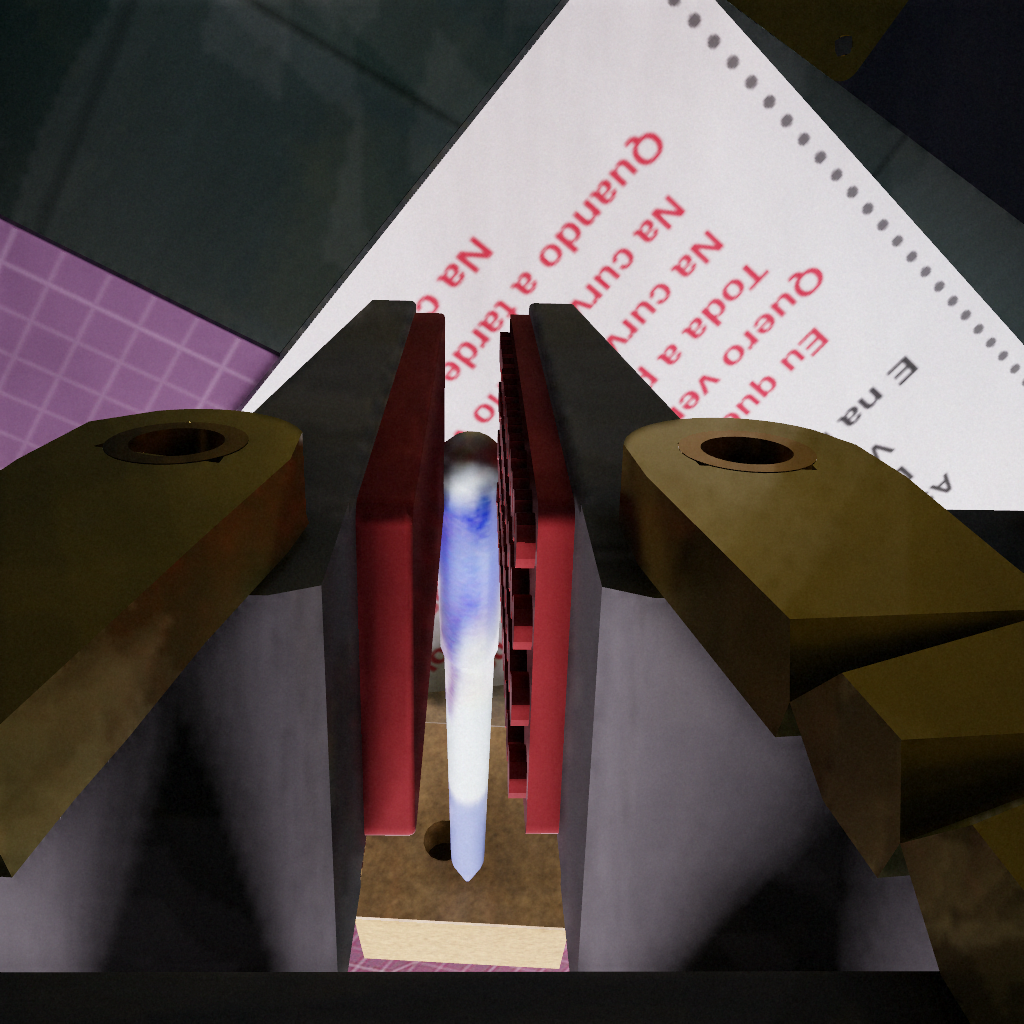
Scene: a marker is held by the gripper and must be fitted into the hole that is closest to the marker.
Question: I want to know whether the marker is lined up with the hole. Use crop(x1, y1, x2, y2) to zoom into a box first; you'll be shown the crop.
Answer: crop(370, 800, 560, 990)
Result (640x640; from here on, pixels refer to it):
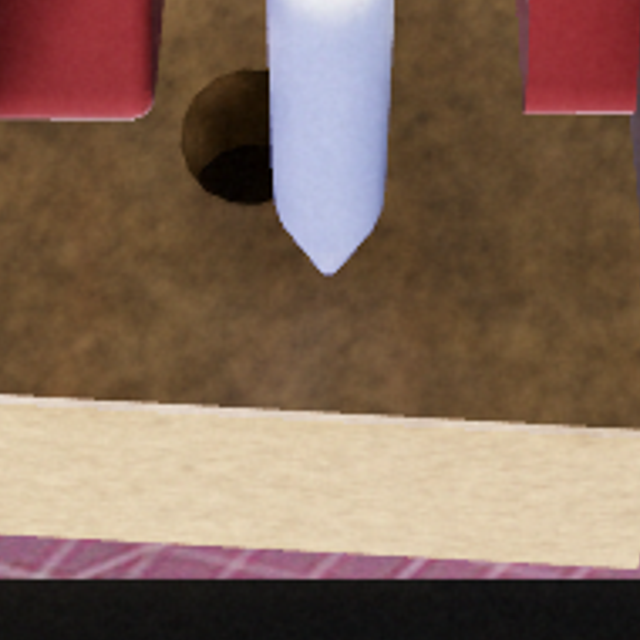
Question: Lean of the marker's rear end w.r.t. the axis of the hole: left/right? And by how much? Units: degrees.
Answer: 0°
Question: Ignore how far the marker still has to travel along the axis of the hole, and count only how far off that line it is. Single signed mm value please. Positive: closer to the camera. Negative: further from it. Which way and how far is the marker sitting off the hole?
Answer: 10
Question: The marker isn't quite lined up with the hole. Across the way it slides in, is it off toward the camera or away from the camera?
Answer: toward
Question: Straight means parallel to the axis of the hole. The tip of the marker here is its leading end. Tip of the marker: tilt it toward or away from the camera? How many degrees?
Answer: Toward, 3°
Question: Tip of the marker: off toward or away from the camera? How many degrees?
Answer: Away, 3°
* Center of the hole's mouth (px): (250, 136)
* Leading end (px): (328, 261)
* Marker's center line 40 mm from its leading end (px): (330, 53)
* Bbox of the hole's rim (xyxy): [180, 68, 319, 204]
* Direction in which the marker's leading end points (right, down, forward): [-0.04, 0.58, 0.81]
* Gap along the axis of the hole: 3 mm
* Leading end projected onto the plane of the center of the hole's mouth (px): (328, 275)
